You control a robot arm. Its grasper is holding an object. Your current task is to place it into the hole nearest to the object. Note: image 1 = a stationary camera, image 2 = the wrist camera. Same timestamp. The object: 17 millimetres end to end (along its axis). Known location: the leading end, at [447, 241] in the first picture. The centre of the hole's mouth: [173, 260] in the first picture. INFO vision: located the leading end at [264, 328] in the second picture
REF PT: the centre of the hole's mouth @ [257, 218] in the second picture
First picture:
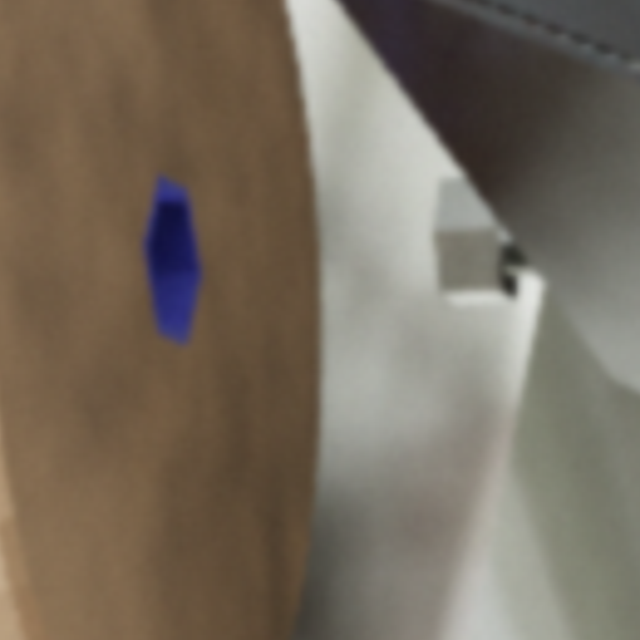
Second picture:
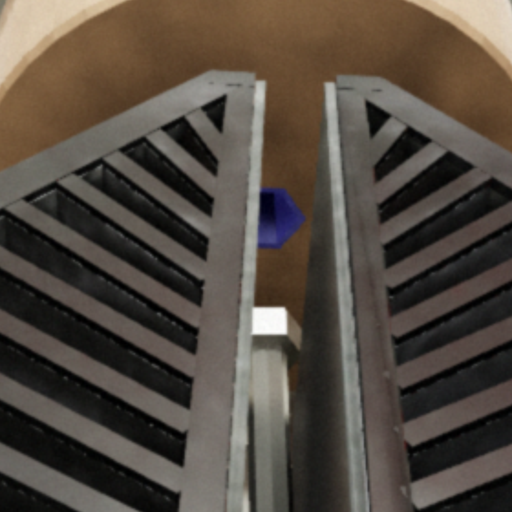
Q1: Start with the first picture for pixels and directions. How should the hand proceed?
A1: It's lined up and straight, so guide it straight in.
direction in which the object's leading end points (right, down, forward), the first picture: [-0.96, 0.04, 0.27]
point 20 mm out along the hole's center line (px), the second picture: [265, 431]
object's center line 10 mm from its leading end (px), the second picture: [269, 447]
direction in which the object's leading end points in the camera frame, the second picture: [0.00, -0.77, 0.64]
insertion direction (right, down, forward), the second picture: [0.01, -0.75, 0.66]
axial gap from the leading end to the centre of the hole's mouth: 11 mm
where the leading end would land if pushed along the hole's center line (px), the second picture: [260, 218]
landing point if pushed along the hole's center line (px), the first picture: [173, 255]
